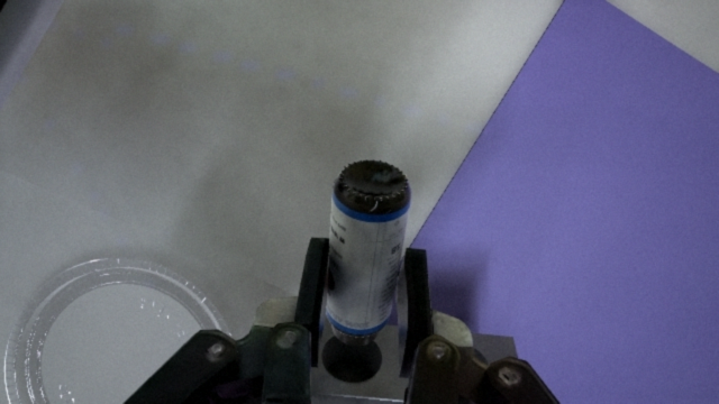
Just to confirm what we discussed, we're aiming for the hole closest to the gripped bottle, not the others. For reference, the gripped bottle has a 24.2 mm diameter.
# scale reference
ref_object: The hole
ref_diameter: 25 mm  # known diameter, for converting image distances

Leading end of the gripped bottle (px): (355, 326)
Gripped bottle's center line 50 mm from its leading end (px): (367, 228)
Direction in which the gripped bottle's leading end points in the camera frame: [-0.08, 0.78, 0.63]
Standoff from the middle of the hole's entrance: 23.4 mm
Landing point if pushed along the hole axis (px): (350, 363)
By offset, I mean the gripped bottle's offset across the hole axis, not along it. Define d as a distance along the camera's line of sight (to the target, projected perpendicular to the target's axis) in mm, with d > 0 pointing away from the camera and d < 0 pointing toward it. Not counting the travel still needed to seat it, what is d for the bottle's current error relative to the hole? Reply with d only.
-3.6
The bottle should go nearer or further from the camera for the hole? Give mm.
Further, 3.6 mm.
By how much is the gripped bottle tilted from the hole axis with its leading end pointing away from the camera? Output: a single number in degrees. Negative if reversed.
2.0
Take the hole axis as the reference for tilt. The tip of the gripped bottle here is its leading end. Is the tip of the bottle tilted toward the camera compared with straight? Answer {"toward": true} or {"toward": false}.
{"toward": false}
